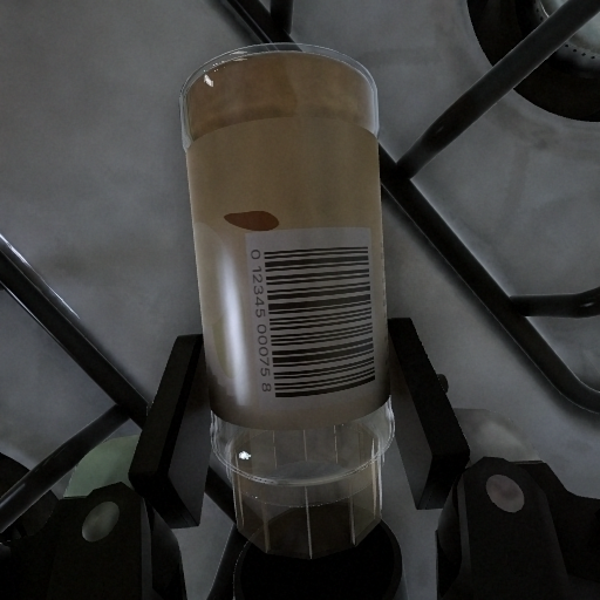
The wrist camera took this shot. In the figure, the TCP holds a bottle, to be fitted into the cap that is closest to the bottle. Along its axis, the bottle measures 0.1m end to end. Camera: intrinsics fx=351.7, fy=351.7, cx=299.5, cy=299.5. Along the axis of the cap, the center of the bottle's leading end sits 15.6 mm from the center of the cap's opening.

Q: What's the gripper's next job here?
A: Swing the bottle's back end 5° left, pivoting on its leading end. Then slide it straight in.
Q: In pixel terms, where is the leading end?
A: [308, 499]
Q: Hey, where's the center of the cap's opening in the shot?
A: [316, 555]
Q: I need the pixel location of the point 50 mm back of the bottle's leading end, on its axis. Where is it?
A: [294, 308]
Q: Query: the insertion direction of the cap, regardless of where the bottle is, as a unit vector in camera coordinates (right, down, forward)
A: [0.16, 0.98, 0.08]
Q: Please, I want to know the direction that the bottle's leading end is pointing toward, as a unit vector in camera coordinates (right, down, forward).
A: [0.07, 0.99, 0.09]
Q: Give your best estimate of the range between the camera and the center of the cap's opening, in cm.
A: 11.4 cm
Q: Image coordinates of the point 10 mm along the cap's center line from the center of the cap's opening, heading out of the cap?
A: [310, 520]
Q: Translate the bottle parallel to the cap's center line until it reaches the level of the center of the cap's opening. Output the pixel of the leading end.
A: [317, 555]
